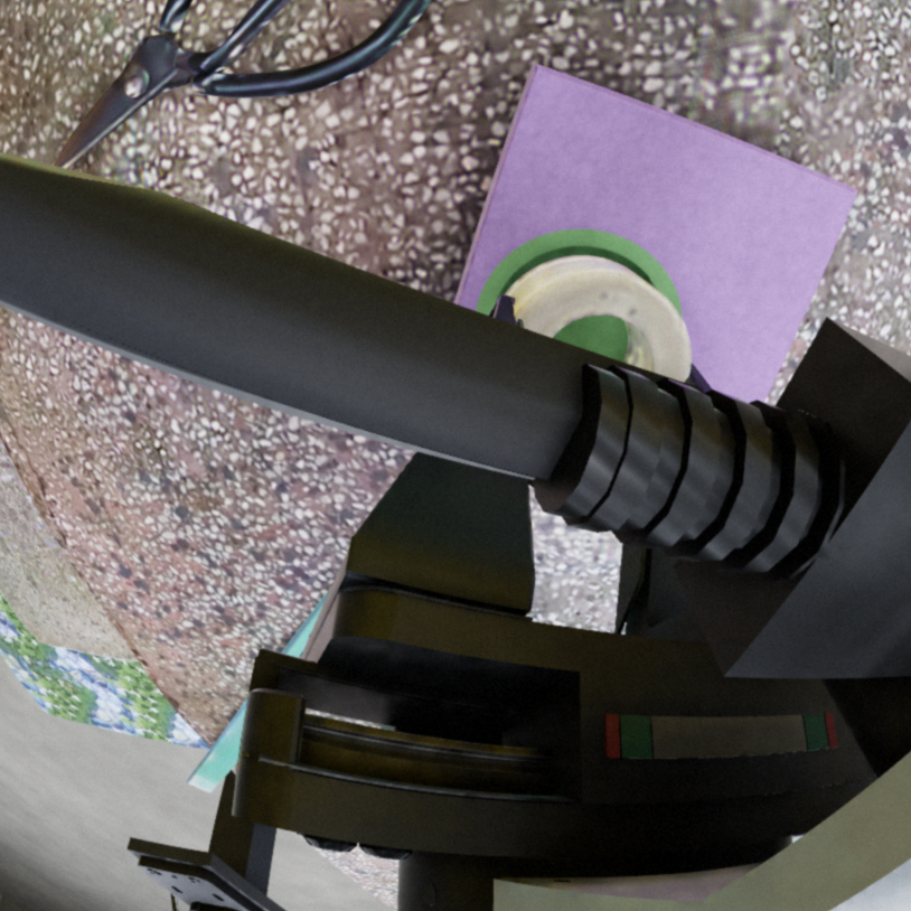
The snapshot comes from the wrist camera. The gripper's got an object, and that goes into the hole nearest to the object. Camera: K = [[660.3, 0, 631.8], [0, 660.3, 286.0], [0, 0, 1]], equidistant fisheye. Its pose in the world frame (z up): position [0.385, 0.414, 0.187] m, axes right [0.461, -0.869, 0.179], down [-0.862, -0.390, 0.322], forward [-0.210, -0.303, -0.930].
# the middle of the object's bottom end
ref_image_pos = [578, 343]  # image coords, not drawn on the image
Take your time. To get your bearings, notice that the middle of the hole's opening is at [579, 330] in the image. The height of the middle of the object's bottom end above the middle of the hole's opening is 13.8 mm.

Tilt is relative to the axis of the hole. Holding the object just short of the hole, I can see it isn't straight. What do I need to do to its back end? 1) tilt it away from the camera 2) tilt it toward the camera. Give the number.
1

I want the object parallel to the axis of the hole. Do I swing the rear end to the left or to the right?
Left

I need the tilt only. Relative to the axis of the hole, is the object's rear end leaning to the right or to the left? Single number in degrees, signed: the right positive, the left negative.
+8

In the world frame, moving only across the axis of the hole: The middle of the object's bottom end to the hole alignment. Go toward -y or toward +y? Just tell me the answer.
-y

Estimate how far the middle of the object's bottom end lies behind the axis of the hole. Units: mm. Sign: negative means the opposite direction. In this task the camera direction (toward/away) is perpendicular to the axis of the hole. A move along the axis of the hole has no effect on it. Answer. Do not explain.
-3.1

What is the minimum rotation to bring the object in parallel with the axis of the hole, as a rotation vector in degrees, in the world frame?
[-5, -7, 0]

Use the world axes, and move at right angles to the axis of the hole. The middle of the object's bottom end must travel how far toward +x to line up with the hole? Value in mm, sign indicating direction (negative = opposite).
-1.6

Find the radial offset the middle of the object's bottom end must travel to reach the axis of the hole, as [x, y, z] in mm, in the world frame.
[-1.6, -2.9, 0.0]
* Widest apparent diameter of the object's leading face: 178 px
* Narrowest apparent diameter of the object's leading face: 166 px
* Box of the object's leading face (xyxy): [487, 254, 663, 424]
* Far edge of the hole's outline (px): [600, 405]
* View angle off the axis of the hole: 23 deg
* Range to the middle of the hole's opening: 16.6 cm
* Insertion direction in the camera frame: [-0.18, -0.32, 0.93]
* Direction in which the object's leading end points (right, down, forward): [-0.30, -0.25, 0.92]
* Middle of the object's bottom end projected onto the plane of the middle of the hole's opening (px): [572, 321]
